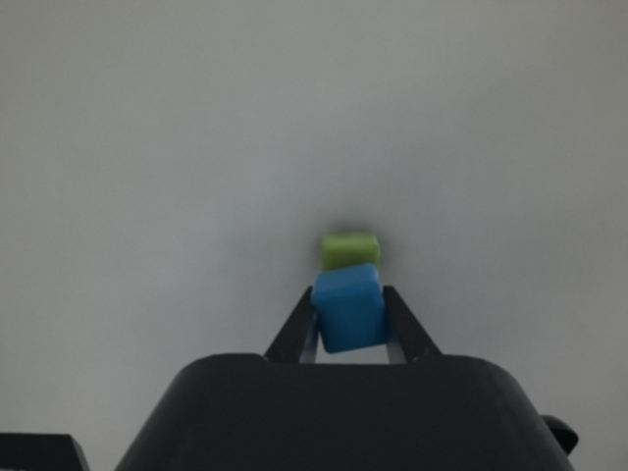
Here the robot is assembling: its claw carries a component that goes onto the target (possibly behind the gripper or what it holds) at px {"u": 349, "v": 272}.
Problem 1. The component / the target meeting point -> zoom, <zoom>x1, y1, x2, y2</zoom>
<zoom>290, 210, 420, 340</zoom>
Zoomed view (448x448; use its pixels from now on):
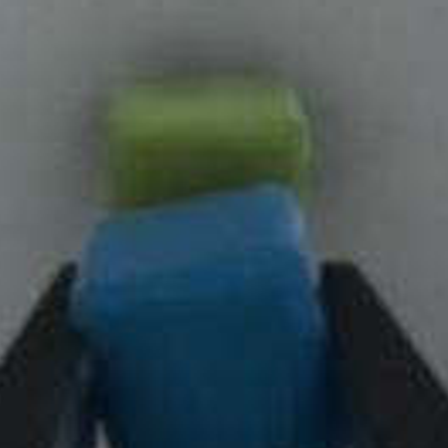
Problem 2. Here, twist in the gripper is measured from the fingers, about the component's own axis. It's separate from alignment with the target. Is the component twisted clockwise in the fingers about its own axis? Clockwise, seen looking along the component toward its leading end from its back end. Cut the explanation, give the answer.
No
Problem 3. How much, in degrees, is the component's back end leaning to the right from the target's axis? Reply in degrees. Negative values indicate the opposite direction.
0
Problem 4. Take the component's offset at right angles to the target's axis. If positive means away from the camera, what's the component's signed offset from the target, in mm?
+6.4 mm
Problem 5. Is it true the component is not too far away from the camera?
No
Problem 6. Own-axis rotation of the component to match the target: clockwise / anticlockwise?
Clockwise
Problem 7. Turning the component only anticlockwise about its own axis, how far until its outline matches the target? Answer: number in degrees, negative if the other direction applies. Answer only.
-14
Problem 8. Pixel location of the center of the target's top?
(205, 214)
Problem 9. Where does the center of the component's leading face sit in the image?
(207, 290)
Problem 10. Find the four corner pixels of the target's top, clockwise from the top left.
(111, 122), (305, 126), (297, 304), (109, 298)
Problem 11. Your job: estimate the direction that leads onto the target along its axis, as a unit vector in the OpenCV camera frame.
[0.07, -0.24, 0.97]
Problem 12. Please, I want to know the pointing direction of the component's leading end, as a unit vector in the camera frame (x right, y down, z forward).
[0.08, -0.24, 0.97]
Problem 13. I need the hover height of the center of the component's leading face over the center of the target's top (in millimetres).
10.6 mm
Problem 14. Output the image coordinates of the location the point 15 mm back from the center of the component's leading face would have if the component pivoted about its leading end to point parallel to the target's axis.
(209, 340)
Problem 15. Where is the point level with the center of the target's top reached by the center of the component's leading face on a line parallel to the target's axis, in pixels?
(205, 259)
